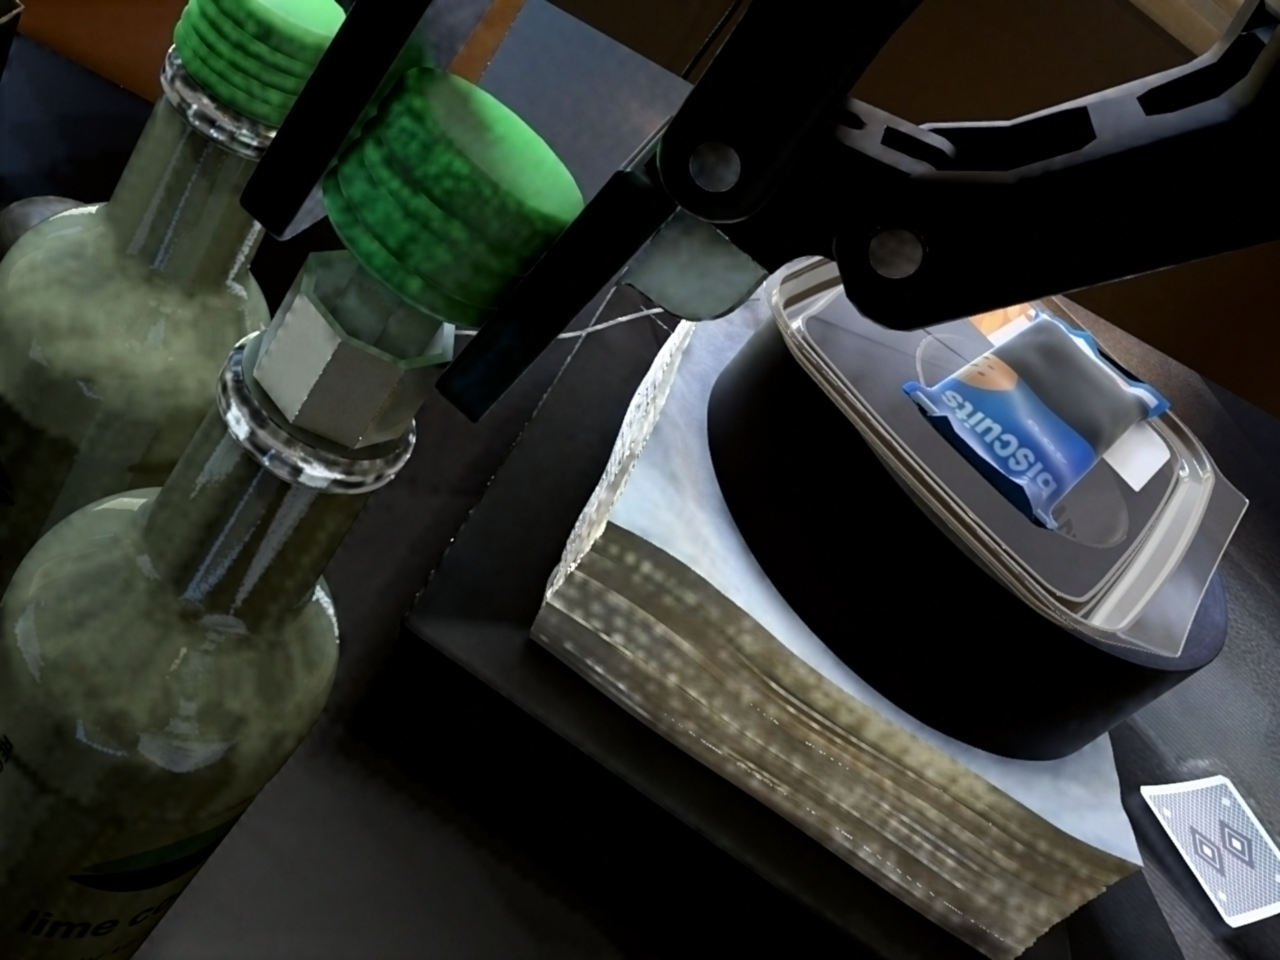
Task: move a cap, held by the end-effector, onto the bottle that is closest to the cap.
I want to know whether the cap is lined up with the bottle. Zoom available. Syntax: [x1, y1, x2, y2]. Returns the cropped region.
[220, 30, 570, 380]
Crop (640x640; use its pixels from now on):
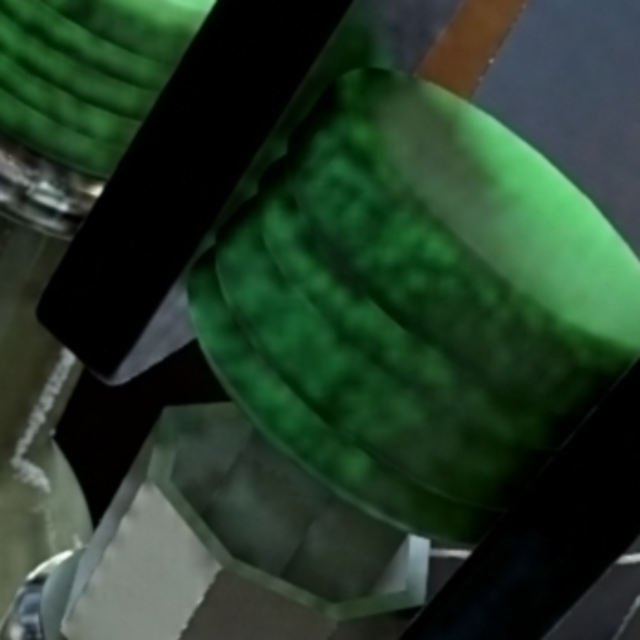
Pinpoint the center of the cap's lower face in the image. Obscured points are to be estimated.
(352, 410)
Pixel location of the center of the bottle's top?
(294, 505)
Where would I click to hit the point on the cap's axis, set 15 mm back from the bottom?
(495, 233)
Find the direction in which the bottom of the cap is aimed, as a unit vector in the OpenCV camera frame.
[-0.65, 0.63, 0.42]
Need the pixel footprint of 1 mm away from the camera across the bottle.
8.3
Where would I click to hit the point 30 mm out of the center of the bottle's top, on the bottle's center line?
(523, 133)
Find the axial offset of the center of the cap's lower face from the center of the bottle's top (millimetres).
8 mm
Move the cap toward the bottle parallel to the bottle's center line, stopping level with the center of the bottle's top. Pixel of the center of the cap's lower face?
(294, 504)
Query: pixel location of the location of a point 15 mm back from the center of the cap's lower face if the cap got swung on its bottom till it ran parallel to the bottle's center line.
(467, 223)
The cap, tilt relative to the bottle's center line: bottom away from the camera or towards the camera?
Towards
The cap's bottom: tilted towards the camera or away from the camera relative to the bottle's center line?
Towards
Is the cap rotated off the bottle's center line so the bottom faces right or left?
Left
